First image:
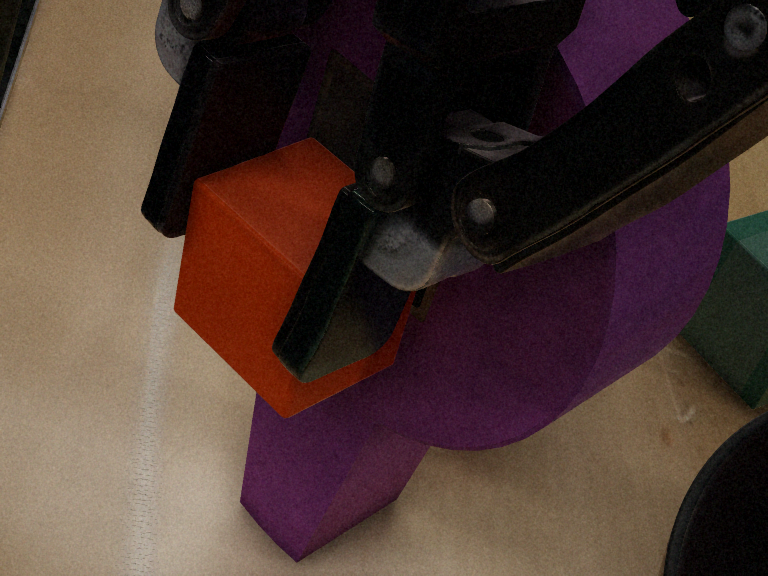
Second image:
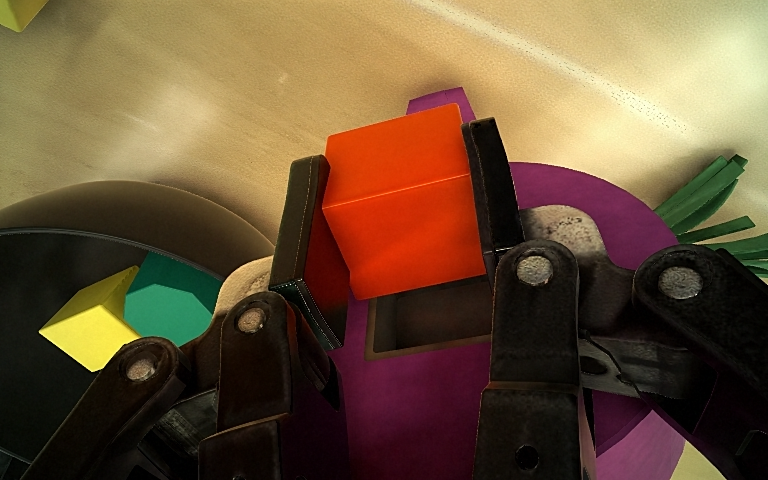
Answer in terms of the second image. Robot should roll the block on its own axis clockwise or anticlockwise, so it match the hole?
clockwise
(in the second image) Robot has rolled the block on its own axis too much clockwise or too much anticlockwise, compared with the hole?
anticlockwise
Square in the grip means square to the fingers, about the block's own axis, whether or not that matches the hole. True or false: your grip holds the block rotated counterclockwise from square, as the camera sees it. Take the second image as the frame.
True
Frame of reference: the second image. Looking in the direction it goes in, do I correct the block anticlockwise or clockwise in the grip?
clockwise
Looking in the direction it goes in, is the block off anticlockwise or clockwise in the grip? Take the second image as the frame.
anticlockwise
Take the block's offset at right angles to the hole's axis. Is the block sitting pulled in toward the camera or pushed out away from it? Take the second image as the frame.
Pushed out away from the camera, 10.0 mm.
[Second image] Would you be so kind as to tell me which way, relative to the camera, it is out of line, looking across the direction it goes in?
Away from the camera
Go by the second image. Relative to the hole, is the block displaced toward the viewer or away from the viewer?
Away from the viewer
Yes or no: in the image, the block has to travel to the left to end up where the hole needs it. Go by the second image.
No
